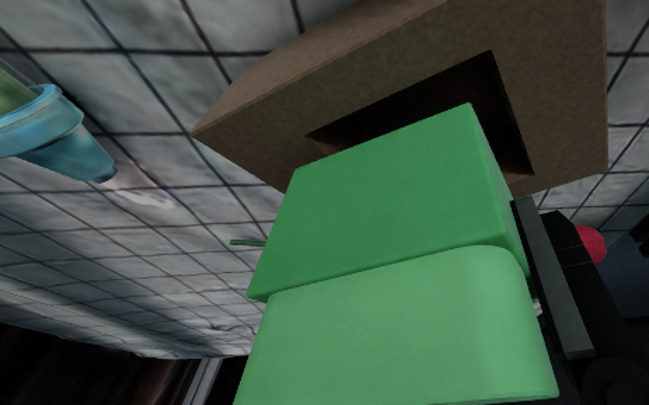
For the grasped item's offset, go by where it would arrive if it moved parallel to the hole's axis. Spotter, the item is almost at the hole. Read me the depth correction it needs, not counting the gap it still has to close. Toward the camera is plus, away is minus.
+7 mm
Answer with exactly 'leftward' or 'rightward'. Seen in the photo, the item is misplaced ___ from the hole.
leftward
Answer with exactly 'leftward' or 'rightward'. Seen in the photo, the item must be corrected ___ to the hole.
rightward
